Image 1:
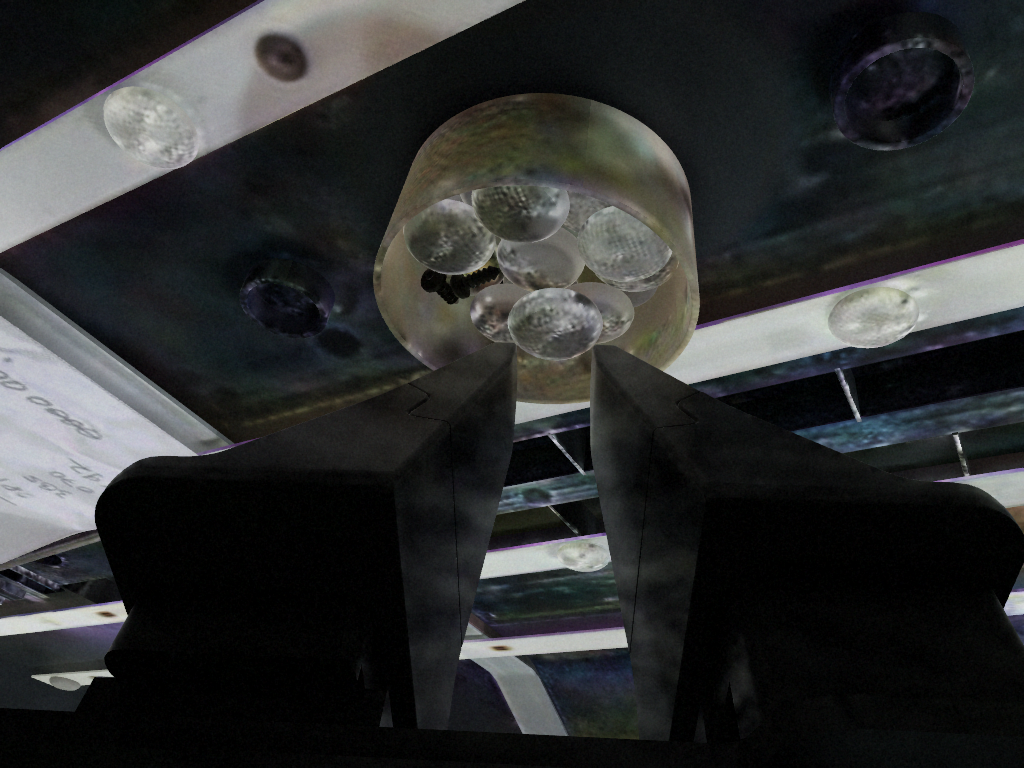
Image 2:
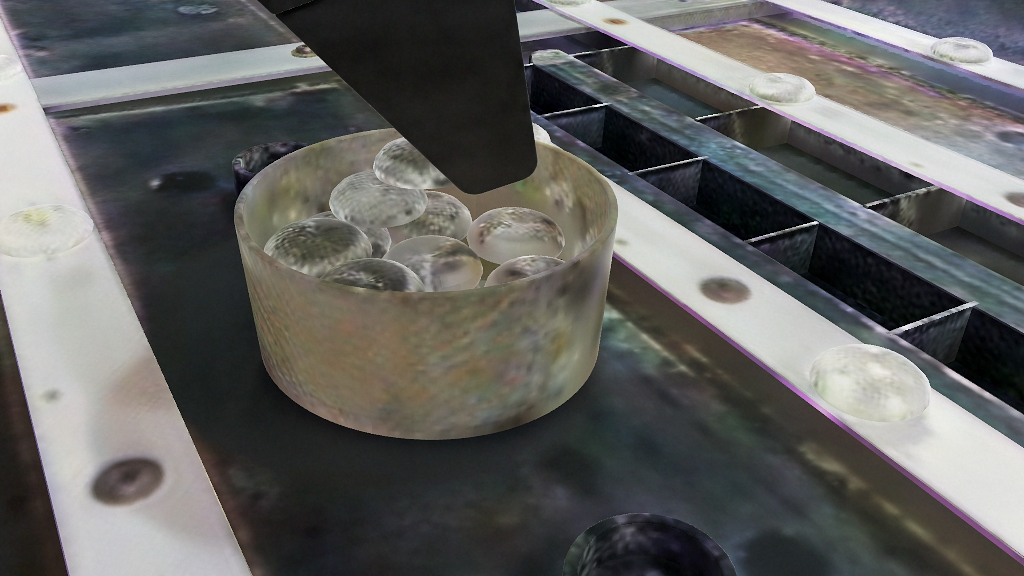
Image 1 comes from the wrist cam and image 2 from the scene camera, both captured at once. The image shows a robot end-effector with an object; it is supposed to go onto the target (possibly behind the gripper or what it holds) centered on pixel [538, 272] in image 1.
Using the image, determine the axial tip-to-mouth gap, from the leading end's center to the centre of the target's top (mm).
11.1
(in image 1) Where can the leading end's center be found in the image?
(555, 320)
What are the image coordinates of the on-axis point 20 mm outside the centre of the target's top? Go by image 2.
(426, 123)
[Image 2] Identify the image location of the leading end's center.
(427, 170)
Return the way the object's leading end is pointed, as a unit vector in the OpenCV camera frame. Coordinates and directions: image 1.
[0.06, -0.78, 0.63]
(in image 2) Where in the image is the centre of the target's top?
(430, 249)
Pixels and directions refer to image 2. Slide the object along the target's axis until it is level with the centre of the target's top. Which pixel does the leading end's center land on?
(429, 237)
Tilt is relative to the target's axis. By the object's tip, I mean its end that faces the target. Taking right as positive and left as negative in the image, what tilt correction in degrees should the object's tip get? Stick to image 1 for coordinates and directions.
3.7°
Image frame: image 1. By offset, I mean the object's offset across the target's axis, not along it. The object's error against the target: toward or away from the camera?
Toward
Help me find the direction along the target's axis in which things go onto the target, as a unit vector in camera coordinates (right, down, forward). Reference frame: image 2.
[-0.02, 0.85, 0.52]
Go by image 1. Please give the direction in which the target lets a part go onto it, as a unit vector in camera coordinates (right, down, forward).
[0.12, -0.79, 0.60]
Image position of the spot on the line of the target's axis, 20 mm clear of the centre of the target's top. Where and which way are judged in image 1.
(525, 361)
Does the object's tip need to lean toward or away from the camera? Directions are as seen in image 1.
It needs to lean toward the camera.
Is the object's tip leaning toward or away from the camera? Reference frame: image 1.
It's leaning away from the camera.
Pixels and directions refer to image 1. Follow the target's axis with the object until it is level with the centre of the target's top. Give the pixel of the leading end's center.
(561, 272)
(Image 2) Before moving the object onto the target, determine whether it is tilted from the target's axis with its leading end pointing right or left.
Right
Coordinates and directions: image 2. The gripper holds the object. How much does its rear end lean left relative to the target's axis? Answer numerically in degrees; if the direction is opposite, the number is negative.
1.5
